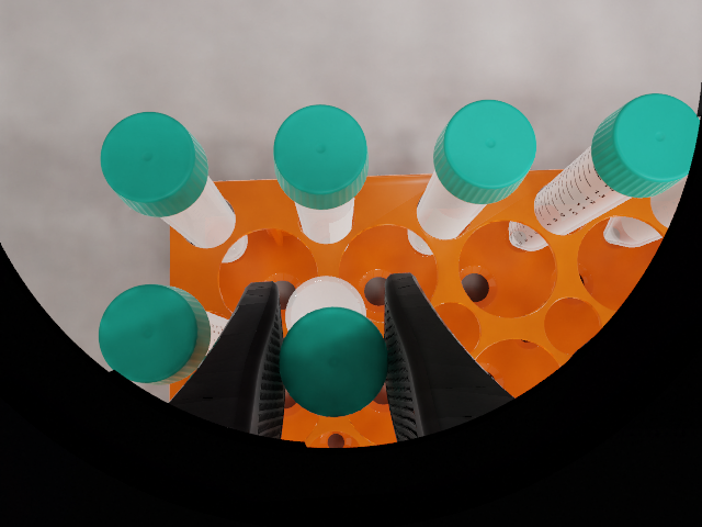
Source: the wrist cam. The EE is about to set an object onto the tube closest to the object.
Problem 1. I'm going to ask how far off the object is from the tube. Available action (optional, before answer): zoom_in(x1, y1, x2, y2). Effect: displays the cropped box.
zoom_in(200, 237, 490, 527)
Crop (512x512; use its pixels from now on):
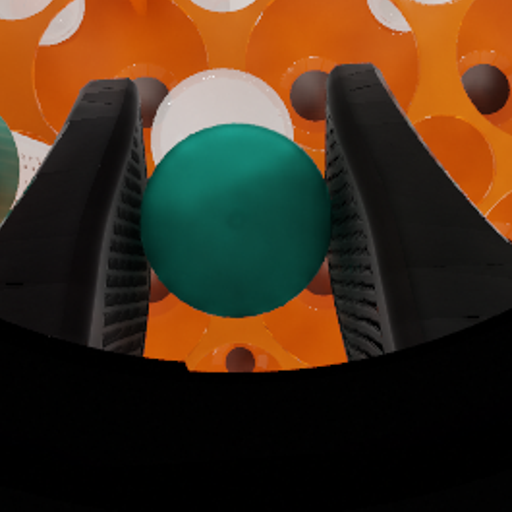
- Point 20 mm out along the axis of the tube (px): [218, 124]
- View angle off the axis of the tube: 4 degrees
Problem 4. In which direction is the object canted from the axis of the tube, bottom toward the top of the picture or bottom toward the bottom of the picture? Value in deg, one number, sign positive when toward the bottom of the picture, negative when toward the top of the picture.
-1
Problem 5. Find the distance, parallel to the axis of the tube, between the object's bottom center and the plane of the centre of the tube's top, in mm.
Unclear when looking along the axis: about 0 to 11 mm. A look from the side would help.
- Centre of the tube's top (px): [222, 139]
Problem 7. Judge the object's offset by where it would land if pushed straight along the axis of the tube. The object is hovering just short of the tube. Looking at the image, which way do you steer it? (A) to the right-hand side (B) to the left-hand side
B
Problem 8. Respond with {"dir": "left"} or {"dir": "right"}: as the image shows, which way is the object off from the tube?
{"dir": "right"}
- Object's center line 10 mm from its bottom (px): [236, 219]
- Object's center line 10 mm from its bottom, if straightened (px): [236, 218]
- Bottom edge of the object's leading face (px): [237, 317]
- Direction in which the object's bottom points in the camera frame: [-0.01, 0.14, 0.99]
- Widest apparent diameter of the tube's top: 144 px
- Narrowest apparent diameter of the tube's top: 141 px
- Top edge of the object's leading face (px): [237, 123]
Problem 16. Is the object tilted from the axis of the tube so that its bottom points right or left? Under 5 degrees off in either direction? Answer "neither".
neither
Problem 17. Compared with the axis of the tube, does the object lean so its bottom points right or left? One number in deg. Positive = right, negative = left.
0
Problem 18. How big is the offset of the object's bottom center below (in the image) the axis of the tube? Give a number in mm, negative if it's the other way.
9.1
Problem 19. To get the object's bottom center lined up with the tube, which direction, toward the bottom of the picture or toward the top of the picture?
Up
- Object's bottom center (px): [237, 218]
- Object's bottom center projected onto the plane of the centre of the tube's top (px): [237, 219]
